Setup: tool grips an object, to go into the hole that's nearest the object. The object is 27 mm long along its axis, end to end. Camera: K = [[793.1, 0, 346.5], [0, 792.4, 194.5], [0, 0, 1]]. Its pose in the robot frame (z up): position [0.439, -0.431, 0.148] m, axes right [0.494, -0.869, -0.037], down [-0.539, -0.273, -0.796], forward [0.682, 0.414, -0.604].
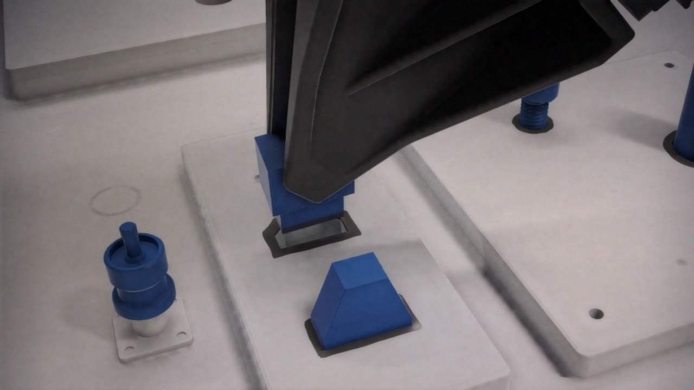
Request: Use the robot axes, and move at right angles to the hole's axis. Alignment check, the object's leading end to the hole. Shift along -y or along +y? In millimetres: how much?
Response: 0 mm
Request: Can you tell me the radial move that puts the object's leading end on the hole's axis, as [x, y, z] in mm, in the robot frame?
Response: [-0.2, 0.2, 0.0]
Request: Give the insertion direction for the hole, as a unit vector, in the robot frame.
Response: [0.00, 0.00, -1.00]
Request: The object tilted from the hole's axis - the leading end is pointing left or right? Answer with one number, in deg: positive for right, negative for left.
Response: -1
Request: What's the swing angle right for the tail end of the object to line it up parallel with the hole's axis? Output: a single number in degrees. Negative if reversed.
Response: -1
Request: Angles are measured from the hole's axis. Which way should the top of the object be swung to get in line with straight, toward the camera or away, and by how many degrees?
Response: Away from the camera, 12°
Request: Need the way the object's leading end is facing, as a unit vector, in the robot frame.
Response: [0.17, 0.13, -0.98]
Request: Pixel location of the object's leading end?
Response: (308, 214)
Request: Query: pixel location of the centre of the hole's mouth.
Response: (309, 228)
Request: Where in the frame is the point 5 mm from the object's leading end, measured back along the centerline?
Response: (308, 201)
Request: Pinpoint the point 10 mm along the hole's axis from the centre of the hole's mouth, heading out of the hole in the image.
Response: (306, 198)
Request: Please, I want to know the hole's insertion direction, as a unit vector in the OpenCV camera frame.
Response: [0.04, 0.80, 0.60]
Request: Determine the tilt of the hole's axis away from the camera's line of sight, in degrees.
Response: 51
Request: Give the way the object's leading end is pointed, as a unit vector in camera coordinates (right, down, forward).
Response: [0.01, 0.65, 0.76]
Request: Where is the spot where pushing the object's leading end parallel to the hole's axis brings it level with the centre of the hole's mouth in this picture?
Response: (310, 228)
